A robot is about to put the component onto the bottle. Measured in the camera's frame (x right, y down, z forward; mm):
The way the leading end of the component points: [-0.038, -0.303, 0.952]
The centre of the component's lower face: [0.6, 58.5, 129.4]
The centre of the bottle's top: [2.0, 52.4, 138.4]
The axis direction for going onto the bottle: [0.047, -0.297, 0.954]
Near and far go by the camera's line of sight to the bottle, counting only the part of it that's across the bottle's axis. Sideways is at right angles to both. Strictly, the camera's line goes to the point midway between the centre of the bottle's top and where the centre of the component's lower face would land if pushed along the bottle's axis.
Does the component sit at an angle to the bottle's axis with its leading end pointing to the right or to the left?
Left
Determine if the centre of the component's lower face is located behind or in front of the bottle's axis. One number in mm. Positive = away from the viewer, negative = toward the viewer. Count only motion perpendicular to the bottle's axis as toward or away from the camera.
3
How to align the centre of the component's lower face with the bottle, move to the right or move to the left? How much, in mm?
Right, 1 mm
